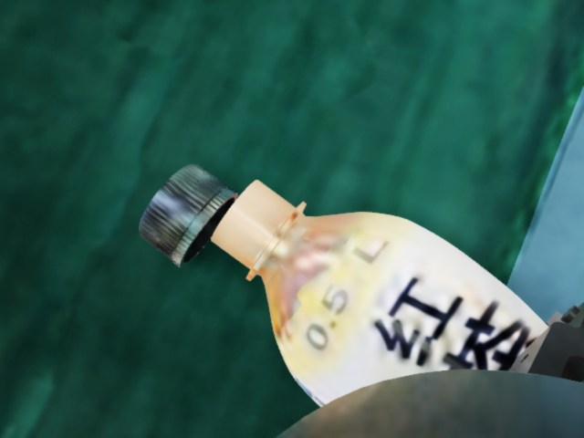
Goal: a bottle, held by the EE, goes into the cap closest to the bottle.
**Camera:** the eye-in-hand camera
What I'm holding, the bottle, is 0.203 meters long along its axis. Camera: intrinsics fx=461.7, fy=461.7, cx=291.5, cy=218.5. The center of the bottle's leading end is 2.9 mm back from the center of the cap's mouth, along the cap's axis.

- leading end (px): (234, 210)
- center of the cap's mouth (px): (209, 229)
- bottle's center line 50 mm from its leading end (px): (361, 301)
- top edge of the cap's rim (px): (233, 196)
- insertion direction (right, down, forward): [-0.81, -0.58, 0.02]
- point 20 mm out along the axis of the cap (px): (260, 266)
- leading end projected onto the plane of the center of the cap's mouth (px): (227, 205)
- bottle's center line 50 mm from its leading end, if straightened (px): (361, 301)
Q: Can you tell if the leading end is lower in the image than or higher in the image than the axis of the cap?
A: higher
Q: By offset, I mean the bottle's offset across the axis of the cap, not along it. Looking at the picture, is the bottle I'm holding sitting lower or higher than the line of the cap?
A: higher
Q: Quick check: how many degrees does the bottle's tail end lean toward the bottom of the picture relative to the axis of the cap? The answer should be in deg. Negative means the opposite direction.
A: 0
